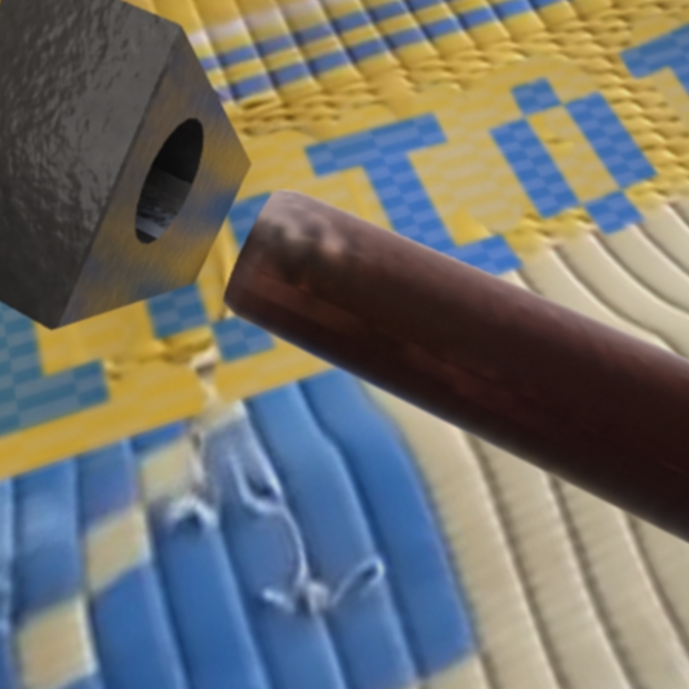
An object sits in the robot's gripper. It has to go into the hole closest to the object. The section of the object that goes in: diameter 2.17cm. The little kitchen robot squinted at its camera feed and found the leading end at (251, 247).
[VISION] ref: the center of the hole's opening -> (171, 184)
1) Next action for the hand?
Shift the object 4 mm toward the top of the picture and 11 mm to the far side. Then push it straight in.
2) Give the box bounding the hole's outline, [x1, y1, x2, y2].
[135, 118, 203, 243]
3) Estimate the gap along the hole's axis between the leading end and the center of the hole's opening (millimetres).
21 mm
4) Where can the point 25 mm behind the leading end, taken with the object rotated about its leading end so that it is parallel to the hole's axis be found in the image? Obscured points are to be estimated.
(398, 320)
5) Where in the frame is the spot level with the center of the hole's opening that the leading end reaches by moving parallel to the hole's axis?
(142, 194)
